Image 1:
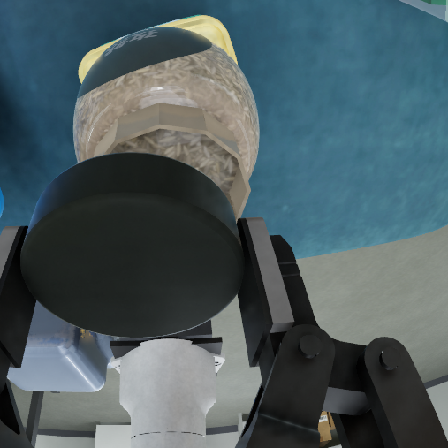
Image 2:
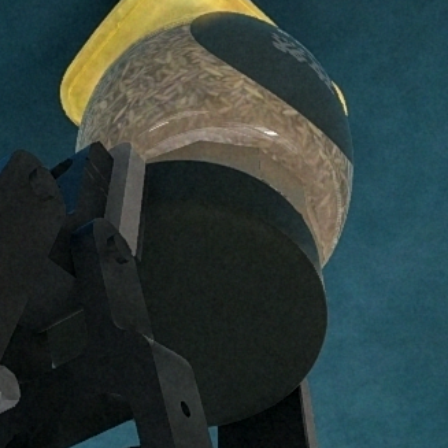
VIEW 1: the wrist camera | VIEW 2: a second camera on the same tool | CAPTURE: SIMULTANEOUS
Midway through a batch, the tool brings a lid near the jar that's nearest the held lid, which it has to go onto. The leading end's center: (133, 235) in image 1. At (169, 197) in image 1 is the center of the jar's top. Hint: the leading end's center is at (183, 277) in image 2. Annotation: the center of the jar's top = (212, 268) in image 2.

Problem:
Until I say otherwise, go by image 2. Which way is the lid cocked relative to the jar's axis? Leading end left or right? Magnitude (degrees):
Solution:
0 degrees

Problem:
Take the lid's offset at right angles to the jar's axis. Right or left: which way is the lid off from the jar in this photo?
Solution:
It's off to the left.

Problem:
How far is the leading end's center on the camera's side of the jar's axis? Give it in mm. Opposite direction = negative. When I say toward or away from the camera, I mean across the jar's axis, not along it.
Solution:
9.0

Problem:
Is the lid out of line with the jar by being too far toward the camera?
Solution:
Yes
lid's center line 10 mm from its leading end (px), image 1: (132, 259)
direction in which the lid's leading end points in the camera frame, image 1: [0.01, -0.67, 0.75]
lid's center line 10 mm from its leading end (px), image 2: (182, 303)
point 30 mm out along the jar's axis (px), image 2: (212, 343)
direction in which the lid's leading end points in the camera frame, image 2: [0.05, -0.62, 0.79]
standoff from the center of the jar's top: 16.9 mm
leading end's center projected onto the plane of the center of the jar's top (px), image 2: (185, 238)
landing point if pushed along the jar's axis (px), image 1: (136, 200)
